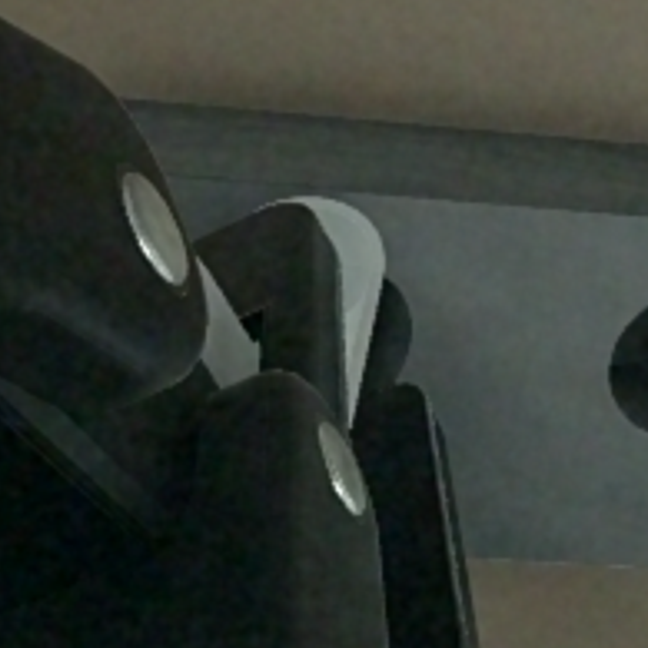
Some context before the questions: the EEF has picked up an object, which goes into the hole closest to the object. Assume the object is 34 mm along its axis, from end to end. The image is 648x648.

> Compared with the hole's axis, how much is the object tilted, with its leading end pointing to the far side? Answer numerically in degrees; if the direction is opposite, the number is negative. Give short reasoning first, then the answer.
Leading end at (309, 264)
10 mm back along its center line: (294, 313)
If it were straight, that would be at (318, 298)
The difference has a component of 10.0 px to the far side
At about 9.8 px/mm, that's 10.0 / 9.8 = 1.0 mm
Its rear end leans asin(1.0 / 10) = 6° that way, so its leading end points to the near side
So: -6

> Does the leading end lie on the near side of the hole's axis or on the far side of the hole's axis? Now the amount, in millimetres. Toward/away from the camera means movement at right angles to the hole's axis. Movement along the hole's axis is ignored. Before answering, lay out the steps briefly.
Leading end at (309, 264), hole at (332, 340)
Gap along the axis ≈ 3.4 mm
Pushed straight in, it lands at (306, 253)
Its miss has a component of 90.6 px to the near side
Scale that way ≈ 8.75 px/mm
Offset = 90.6 / 8.75 = 10.4 mm
So: 10.4 mm to the near side

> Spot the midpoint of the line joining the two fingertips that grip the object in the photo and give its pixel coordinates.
(266, 364)

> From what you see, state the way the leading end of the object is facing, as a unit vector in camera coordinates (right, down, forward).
[0.16, -0.48, 0.86]
